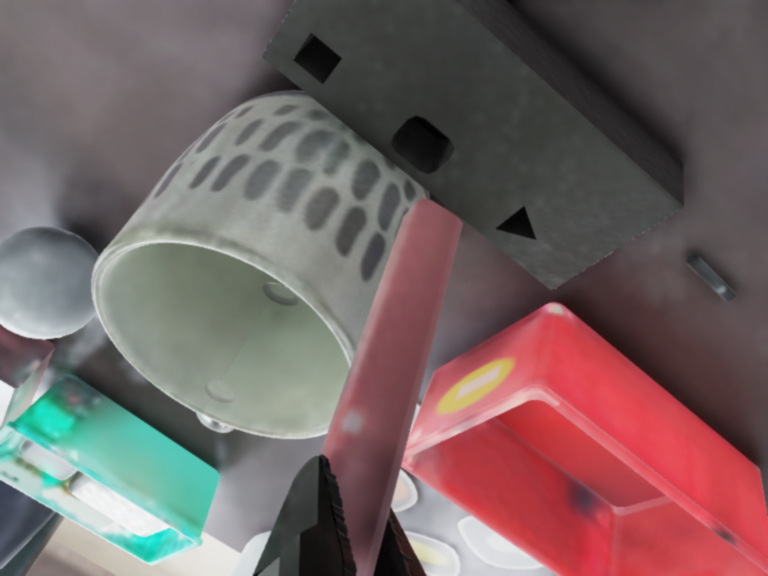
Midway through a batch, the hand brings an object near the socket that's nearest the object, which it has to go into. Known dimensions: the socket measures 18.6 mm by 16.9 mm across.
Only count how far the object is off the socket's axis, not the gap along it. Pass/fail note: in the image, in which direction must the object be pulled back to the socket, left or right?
Left

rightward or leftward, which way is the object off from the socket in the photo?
rightward

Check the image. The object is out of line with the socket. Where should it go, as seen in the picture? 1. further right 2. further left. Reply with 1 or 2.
2

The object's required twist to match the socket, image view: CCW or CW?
CW

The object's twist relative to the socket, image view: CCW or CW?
CCW

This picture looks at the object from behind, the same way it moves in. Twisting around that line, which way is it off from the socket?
Counterclockwise.

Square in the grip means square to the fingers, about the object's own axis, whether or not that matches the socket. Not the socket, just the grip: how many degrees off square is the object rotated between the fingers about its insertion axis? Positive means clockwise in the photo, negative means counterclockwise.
-13°

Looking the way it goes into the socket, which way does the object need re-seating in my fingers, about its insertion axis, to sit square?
Clockwise

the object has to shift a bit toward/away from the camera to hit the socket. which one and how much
toward, 5.6 mm

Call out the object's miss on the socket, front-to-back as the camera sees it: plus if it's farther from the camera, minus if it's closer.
+5.6 mm

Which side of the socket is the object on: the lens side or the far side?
the far side

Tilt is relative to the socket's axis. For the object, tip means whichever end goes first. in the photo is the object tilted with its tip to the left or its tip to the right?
left

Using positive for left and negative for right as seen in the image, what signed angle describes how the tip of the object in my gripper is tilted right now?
4°
